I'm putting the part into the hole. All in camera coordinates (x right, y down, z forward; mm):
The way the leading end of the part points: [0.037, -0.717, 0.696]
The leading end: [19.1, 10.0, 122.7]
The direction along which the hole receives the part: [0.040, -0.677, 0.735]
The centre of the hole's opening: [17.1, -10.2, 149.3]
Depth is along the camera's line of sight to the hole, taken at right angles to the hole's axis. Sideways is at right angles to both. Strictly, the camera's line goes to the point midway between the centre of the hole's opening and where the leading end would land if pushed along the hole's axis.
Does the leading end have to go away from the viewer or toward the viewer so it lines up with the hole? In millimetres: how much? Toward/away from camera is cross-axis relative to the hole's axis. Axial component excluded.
away, 2.6 mm
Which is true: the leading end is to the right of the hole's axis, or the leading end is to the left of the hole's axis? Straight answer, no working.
right
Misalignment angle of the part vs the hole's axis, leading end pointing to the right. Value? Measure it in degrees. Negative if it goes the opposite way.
0
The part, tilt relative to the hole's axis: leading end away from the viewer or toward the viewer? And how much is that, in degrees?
toward, 3°
